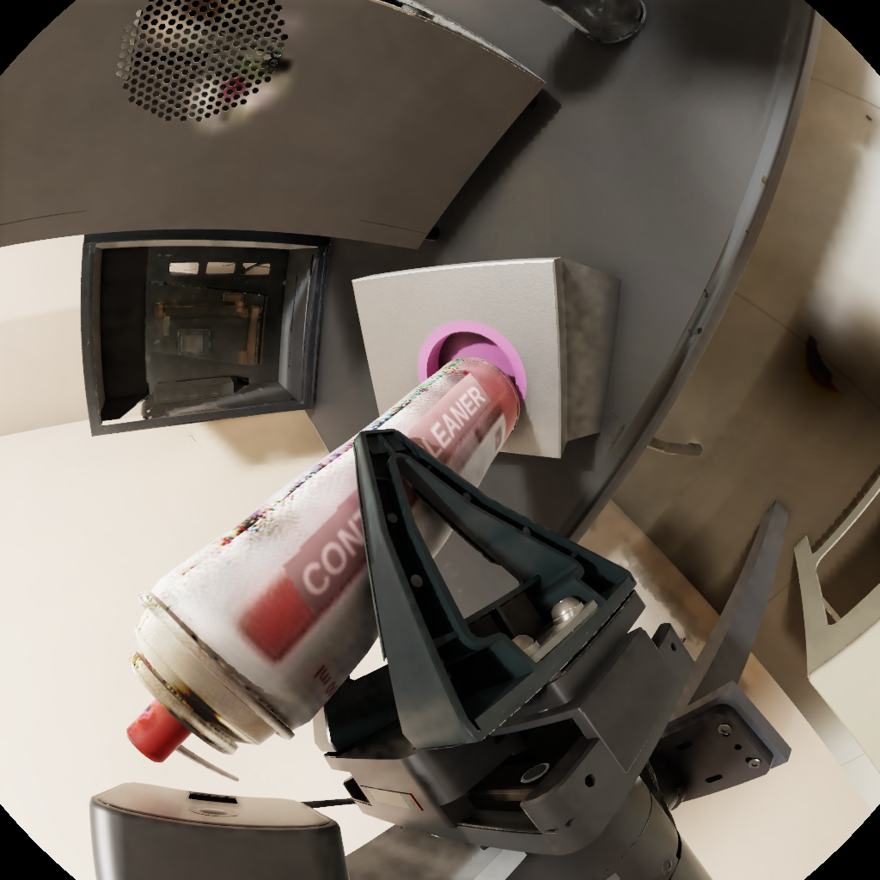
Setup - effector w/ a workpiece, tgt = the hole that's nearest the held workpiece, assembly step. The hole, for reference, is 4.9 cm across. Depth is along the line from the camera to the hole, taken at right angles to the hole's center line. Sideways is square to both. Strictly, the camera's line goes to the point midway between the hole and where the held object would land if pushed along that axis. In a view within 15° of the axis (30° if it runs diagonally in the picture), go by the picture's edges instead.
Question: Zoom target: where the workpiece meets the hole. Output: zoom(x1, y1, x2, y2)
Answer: zoom(160, 280, 630, 750)
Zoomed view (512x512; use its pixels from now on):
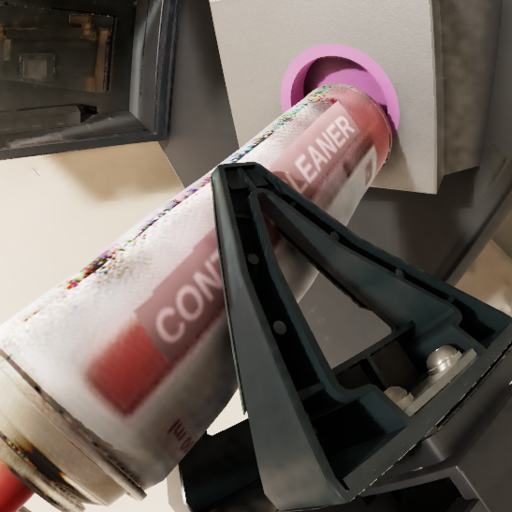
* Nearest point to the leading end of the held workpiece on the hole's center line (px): [334, 110]
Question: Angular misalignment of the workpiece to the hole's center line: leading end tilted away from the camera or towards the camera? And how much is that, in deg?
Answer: 0°
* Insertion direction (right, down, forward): [0.44, -0.47, 0.76]
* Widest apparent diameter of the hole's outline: 106 px
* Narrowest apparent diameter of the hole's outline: 90 px
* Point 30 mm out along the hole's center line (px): [308, 134]
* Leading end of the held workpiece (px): [343, 132]
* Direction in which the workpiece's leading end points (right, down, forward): [0.44, -0.47, 0.76]
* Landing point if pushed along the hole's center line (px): [346, 129]
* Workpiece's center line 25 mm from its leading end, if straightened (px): [321, 156]
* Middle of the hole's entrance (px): [336, 108]
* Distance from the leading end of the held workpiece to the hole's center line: 11 mm
